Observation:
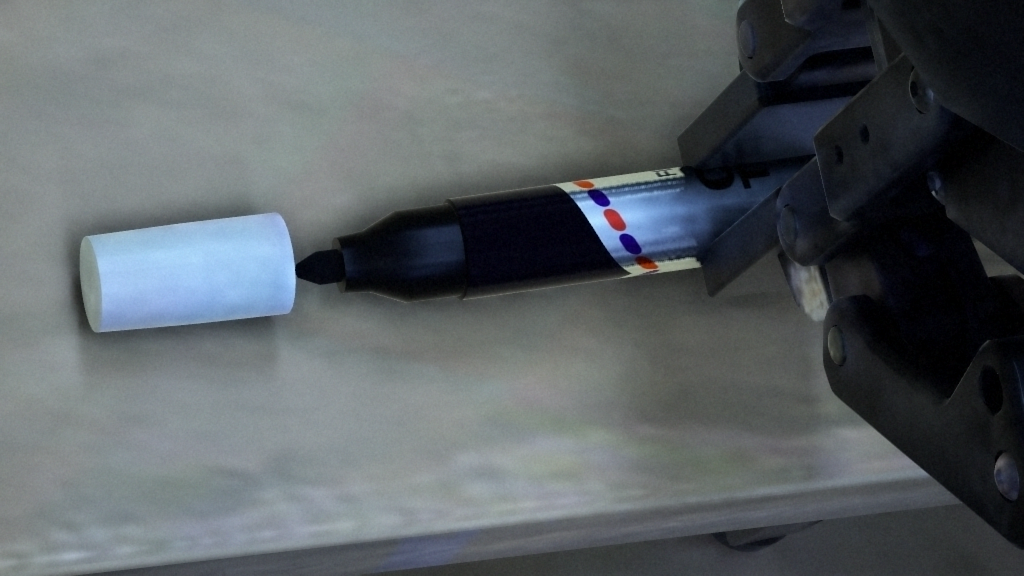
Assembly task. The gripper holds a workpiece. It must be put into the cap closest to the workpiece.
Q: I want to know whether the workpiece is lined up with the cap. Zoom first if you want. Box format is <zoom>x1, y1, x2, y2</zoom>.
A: <zoom>210, 120, 470, 380</zoom>
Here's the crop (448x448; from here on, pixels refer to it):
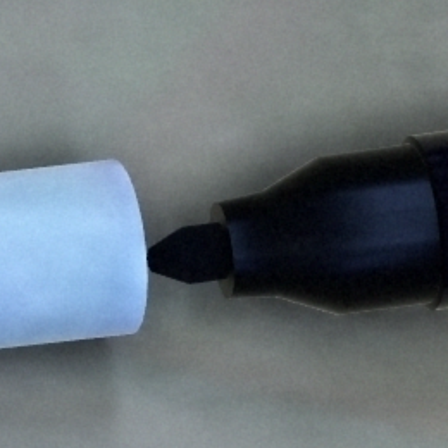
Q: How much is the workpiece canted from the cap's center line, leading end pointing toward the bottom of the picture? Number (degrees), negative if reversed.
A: 1
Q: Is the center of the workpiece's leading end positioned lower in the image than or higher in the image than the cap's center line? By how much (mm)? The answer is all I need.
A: Lower, 1.4 mm
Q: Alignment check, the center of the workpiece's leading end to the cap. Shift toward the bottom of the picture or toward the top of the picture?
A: Up
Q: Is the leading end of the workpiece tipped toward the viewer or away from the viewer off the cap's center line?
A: Away
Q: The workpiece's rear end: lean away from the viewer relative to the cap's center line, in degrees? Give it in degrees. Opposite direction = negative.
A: -4
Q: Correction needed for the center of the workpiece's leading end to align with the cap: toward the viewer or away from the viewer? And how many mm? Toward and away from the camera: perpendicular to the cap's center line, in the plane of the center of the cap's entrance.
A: Away, 1.8 mm
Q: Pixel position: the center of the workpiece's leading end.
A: (145, 260)
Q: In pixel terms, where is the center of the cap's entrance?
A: (122, 246)
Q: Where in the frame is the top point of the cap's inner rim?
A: (112, 161)
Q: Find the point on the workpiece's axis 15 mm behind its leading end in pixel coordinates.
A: (322, 236)
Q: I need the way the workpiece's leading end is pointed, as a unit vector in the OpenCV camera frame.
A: [-0.95, 0.13, -0.27]
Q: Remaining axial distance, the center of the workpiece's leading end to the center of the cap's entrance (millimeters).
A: 1.4 mm
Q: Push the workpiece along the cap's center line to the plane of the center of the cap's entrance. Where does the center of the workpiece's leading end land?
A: (129, 262)
